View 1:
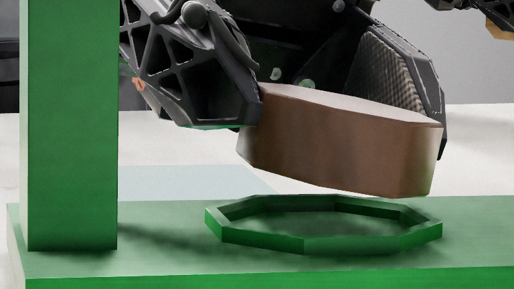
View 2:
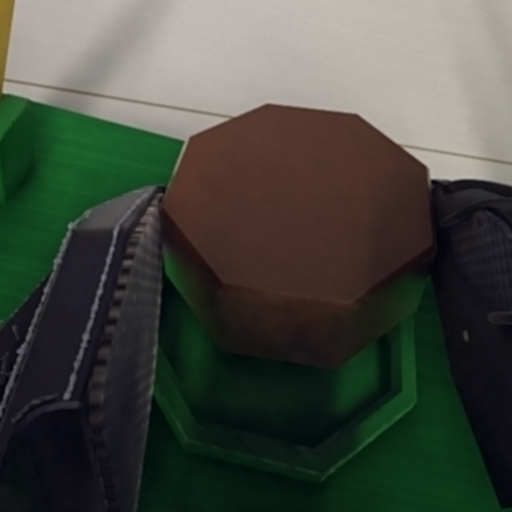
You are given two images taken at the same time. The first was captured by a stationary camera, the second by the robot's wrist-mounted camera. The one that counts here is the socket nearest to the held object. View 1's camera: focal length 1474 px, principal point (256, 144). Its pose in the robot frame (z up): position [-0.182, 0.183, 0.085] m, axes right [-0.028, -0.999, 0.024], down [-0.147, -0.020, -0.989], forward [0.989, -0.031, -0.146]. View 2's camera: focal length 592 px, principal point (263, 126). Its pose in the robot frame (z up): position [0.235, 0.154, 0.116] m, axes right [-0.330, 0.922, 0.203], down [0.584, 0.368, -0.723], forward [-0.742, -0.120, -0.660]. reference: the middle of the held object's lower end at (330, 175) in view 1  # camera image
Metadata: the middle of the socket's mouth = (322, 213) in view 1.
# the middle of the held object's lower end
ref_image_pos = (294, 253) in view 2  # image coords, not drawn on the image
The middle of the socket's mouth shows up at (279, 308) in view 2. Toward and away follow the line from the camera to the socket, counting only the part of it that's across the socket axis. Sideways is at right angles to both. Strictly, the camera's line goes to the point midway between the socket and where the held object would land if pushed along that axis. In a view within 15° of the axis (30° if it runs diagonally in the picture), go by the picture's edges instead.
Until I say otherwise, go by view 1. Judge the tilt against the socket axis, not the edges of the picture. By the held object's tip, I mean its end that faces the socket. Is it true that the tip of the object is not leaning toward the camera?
No

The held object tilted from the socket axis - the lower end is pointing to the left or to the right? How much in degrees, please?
left, 10°

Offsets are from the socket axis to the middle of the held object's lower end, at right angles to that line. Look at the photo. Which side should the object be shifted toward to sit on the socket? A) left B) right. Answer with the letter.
A

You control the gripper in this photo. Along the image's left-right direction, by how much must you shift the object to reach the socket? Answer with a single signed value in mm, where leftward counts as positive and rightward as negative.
+1.7 mm

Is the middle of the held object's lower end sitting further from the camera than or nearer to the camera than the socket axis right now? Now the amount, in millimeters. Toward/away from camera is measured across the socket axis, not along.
nearer, 5.3 mm

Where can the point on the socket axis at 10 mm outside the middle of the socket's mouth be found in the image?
(323, 173)

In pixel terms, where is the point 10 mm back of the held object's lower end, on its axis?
(339, 134)

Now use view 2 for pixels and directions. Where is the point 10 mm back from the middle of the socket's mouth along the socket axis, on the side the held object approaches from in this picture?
(291, 279)

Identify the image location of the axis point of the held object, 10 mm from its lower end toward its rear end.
(297, 217)

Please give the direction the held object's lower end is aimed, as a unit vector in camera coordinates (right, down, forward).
[-0.03, 0.77, 0.64]

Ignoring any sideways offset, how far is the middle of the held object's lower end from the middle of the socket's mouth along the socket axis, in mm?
10.4 mm

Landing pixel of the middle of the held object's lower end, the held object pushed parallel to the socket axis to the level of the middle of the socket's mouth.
(281, 283)

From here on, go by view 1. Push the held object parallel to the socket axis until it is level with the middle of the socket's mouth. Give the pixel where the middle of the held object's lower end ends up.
(329, 218)

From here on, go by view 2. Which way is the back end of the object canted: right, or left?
It's canted left.
